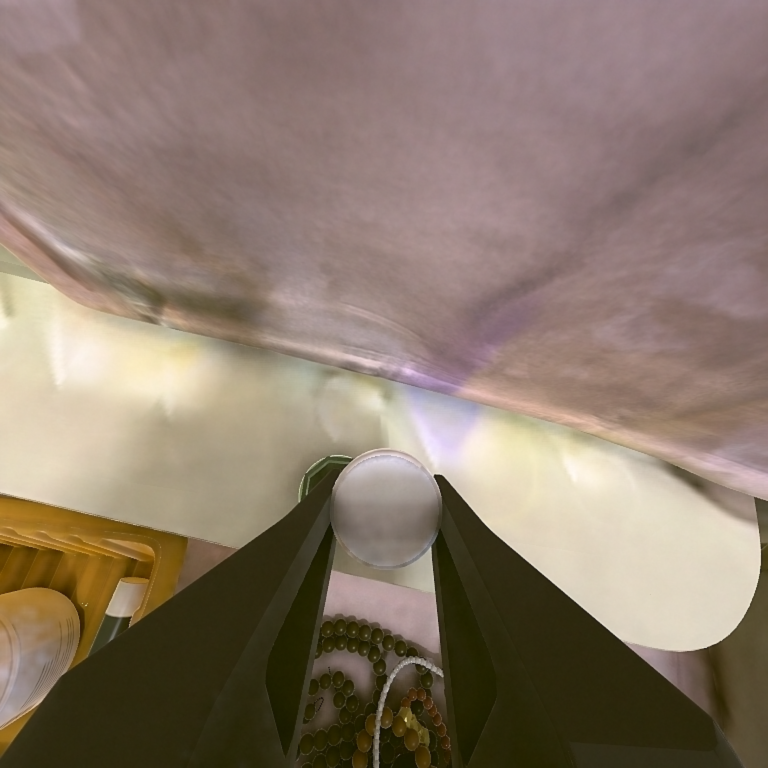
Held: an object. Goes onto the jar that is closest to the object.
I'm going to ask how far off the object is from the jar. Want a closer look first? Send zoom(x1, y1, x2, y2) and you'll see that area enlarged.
zoom(280, 360, 540, 620)
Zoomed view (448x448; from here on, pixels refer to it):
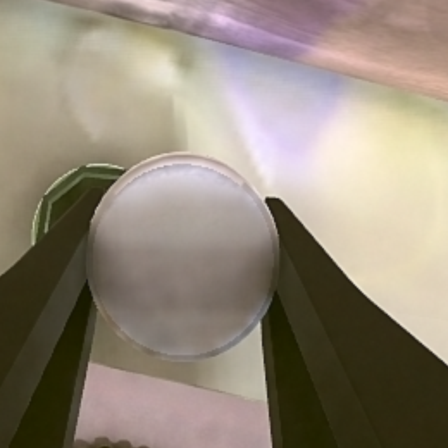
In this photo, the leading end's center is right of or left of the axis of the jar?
right
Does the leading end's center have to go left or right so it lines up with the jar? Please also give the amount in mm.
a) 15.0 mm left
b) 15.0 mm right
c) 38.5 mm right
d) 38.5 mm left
a
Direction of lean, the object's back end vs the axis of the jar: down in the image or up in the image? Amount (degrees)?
down, 12.4 degrees
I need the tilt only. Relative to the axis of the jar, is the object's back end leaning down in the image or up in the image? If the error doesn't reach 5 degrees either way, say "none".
down
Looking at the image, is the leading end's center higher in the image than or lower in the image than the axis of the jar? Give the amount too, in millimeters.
lower, 4.3 mm
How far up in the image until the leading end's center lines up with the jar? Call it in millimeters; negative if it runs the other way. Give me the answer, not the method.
4.3
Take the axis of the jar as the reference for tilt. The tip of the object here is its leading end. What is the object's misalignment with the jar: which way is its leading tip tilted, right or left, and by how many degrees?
Right, 6.9 degrees
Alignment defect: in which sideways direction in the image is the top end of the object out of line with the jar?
Left
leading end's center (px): (182,245)
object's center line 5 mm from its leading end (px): (182,250)
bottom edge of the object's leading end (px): (182,344)
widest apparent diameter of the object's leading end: 192 px
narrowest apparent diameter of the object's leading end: 181 px
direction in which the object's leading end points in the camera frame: [0.00, 0.18, 0.98]
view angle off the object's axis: 10.0 degrees
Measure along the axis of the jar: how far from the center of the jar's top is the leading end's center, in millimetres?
Hard to tell from nearly end-on: probably 14 to 27 mm. A look from the side would help.
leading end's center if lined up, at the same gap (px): (97,218)
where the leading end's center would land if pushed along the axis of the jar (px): (169,249)
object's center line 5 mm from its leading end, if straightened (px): (186,243)
